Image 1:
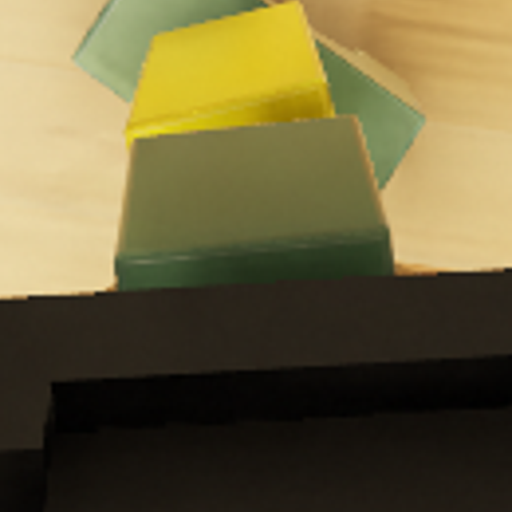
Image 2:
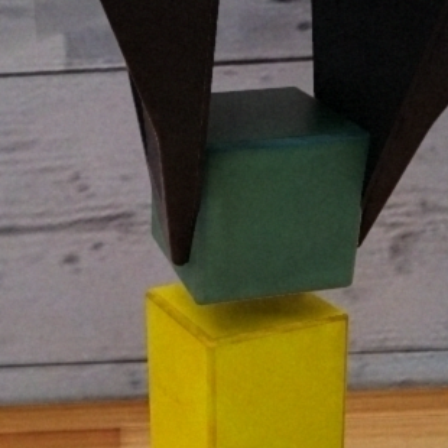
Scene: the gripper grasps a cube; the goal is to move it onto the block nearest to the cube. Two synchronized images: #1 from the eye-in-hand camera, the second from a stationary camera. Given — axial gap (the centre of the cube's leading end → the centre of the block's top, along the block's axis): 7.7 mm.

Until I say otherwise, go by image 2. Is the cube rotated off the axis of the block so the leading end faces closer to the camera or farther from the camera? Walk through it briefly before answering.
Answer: Leading end at [245, 261]
20 mm back along its center line: [252, 161]
If it were straight, that would be at [245, 157]
The difference has a component of 3.2 px closer to the camera
At about 1.23 px/mm, that's 3.2 / 1.23 = 2.6 mm
Its tail end leans asin(2.6 / 20) = 7° that way, so its leading end points farther from the camera
Answer: farther
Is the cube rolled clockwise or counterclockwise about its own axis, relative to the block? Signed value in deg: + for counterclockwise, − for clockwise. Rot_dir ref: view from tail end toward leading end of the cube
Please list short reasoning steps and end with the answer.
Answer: Across its leading end, its midline runs from [170, 270] to [318, 252]
Matched to the block, that would run from [174, 275] to [312, 248]
So it's rolled about 8° clockwise
Answer: -8
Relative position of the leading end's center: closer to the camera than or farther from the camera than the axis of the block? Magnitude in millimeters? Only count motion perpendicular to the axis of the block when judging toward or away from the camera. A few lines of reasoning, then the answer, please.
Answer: Image 2: leading end at [245, 261], block at [241, 299]
Image 1: leading end at [254, 235], block at [248, 211]
Let g be the gap along the axis, d the offset away from image 2's camera, and s the offset to the right in image 2
s ≈ 0.8 mm
In image 2 it looks 7.1 mm out along the axis: 0.93 g + 0.38 d = 7.1
In image 1 it looks 2.7 mm out along the axis: 0.32 g - 0.9 d + 0.29 s = 2.7
Solving: g = 7.6 mm, d = 0.0 mm
Answer: 0.0 mm
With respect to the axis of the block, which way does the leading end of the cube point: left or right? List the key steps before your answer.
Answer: Leading end at [245, 261]
20 mm back along its center line: [252, 161]
If it were straight, that would be at [245, 157]
The difference has a component of 7.0 px right
At about 5.66 px/mm, that's 7.0 / 5.66 = 1.2 mm
Its tail end leans asin(1.2 / 20) = 3° that way, so its leading end points left
Answer: left
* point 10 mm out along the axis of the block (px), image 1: [249, 240]
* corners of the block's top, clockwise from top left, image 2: [143, 287], [268, 264], [351, 311], [208, 342]
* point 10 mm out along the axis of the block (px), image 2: [241, 249]
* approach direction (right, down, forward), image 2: [0.05, 0.96, 0.28]
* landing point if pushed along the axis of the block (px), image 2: [245, 299]
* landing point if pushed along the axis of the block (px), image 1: [253, 214]
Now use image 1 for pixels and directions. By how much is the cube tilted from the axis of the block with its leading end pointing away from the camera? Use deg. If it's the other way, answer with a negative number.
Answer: -8
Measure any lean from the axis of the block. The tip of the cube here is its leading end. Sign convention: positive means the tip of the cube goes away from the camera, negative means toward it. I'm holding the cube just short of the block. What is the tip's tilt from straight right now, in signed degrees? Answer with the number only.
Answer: -8
